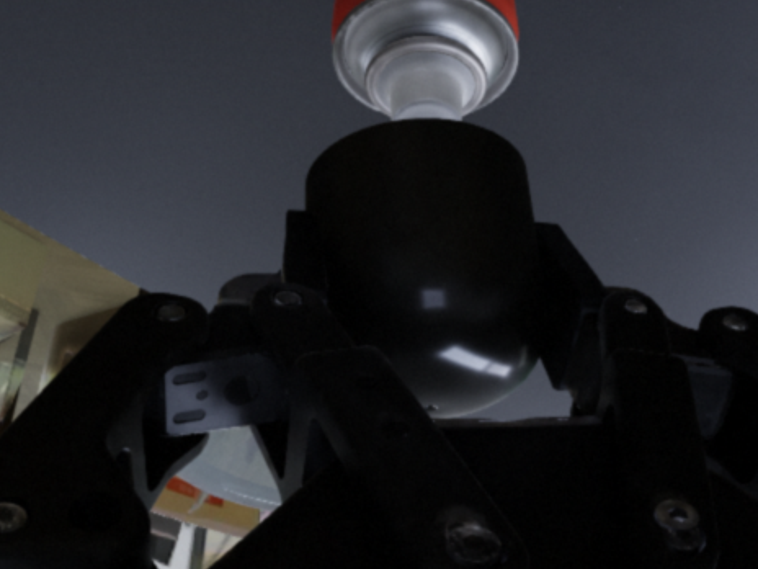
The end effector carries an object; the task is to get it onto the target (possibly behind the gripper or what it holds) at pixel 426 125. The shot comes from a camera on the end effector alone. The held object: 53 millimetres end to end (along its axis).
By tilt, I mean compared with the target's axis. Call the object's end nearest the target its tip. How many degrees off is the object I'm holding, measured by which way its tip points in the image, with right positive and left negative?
-4°

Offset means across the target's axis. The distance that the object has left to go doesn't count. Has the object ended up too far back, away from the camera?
No

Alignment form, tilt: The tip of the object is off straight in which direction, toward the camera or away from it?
The tip is off straight by 2° toward the camera.

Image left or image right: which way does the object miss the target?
Image left

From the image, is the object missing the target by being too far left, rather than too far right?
Yes

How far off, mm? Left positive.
2 mm
